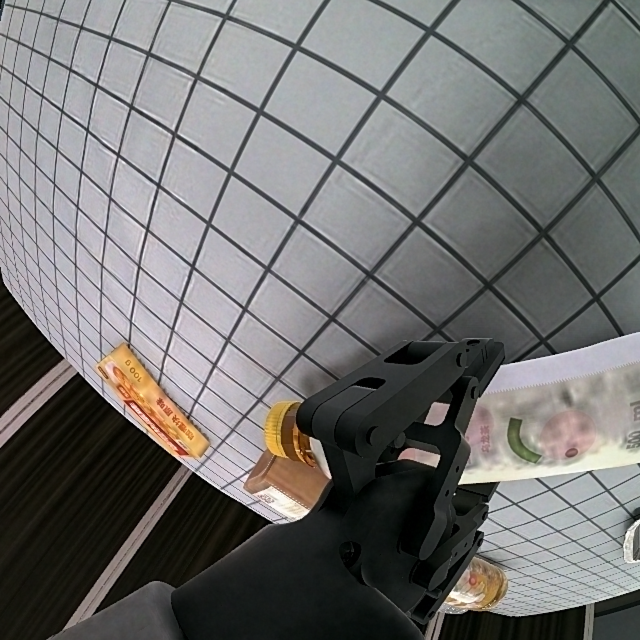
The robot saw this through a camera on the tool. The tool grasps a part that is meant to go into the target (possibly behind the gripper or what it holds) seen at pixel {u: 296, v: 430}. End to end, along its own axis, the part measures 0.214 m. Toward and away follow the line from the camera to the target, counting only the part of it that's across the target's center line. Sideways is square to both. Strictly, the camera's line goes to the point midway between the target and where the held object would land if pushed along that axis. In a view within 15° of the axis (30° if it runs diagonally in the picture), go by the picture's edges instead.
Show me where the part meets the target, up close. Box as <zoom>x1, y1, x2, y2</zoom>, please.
<zoom>230, 370, 340, 480</zoom>
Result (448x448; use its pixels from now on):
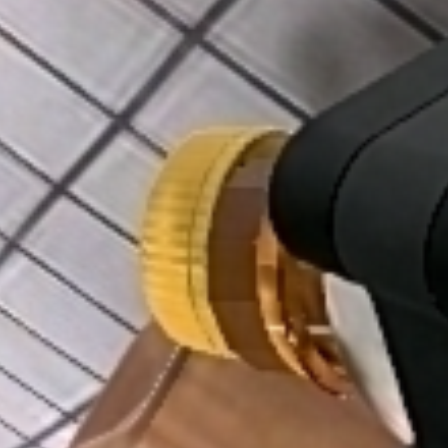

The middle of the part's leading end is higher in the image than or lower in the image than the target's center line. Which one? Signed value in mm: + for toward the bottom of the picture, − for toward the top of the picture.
3.0

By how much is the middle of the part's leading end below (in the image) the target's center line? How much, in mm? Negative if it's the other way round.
3.0

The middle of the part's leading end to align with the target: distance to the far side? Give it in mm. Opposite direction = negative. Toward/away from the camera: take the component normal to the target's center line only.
10.9

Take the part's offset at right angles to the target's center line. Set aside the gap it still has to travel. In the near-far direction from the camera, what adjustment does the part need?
Move it farther from the camera.

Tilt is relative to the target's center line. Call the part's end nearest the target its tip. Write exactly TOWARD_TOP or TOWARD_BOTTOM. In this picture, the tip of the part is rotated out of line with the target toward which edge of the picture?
TOWARD_BOTTOM

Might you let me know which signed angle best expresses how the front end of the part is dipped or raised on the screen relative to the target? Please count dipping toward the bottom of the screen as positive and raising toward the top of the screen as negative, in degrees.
+5.3°

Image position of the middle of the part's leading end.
[270, 263]

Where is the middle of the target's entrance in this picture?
[271, 245]

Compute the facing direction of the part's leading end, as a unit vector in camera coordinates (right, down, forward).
[-0.86, 0.17, 0.48]

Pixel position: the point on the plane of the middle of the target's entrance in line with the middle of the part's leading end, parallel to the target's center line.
[234, 259]
